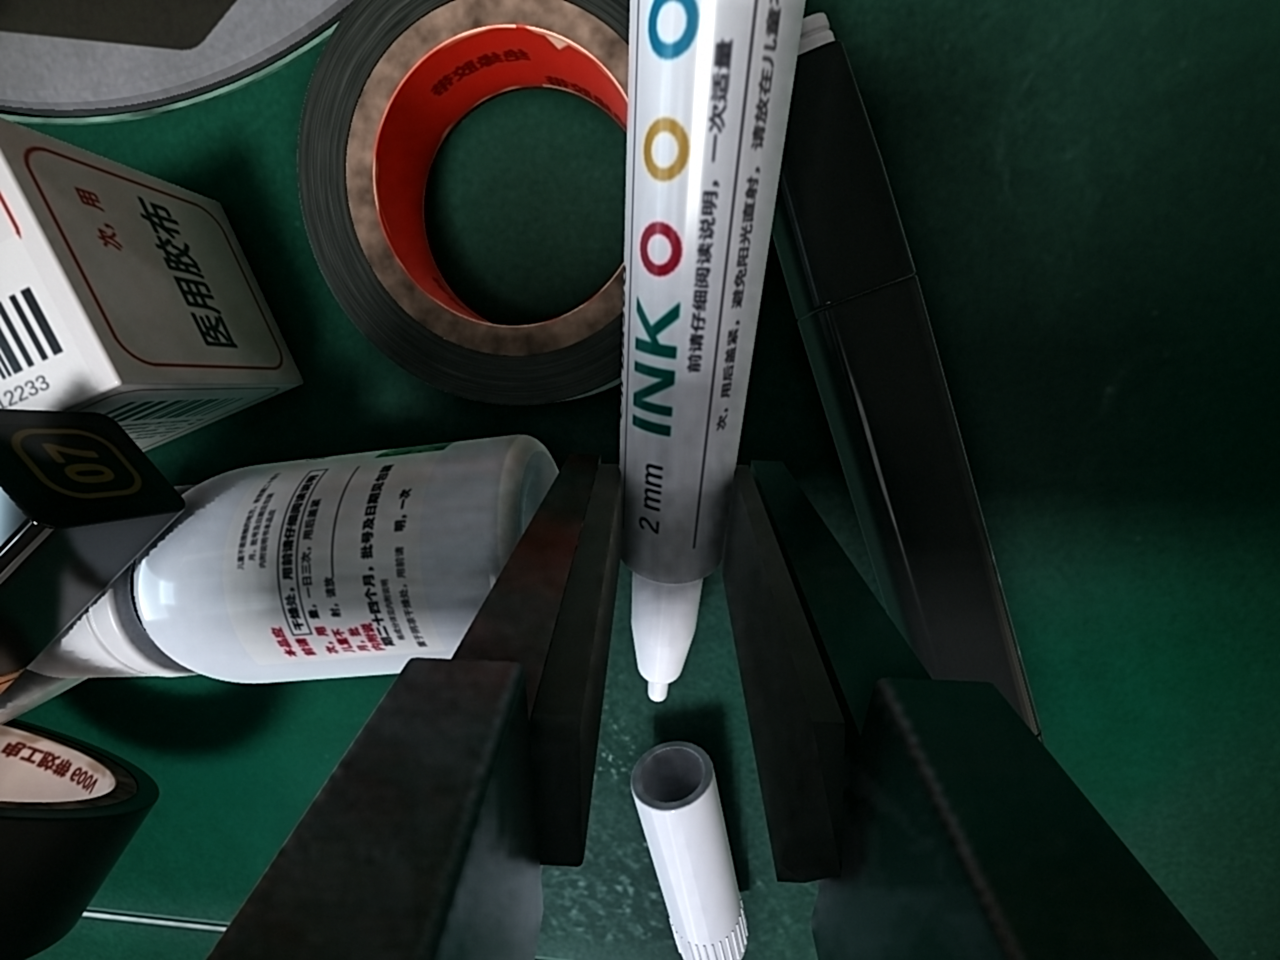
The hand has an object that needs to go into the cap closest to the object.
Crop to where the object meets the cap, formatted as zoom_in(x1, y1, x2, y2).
zoom_in(450, 450, 830, 830)
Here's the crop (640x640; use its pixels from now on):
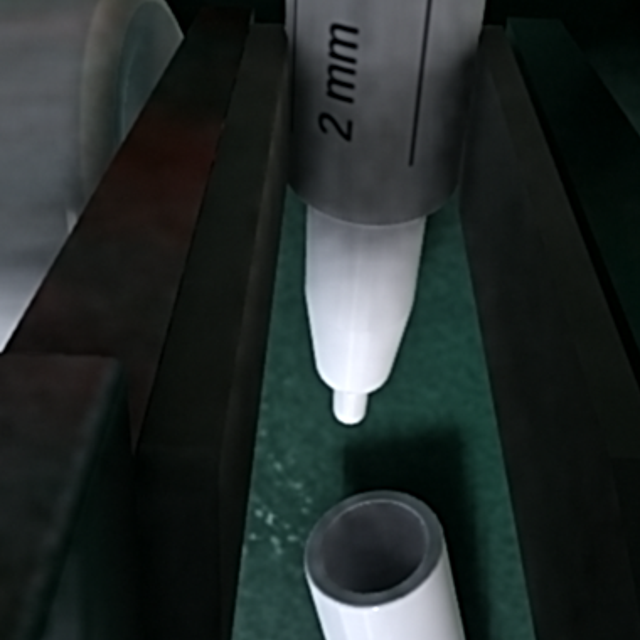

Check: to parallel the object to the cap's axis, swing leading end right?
yes

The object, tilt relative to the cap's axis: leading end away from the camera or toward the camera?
away

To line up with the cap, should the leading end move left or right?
left

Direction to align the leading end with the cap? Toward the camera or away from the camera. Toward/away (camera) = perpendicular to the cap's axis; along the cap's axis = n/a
toward

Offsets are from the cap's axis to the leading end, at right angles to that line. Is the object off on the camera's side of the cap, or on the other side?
the other side
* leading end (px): (348, 417)
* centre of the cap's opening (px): (372, 544)
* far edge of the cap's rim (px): (363, 504)
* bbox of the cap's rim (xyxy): [320, 502, 426, 592]
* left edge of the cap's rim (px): (320, 559)
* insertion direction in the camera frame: [0.21, 0.93, 0.30]
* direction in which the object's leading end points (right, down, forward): [-0.04, 0.85, 0.52]
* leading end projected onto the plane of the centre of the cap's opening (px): (374, 520)
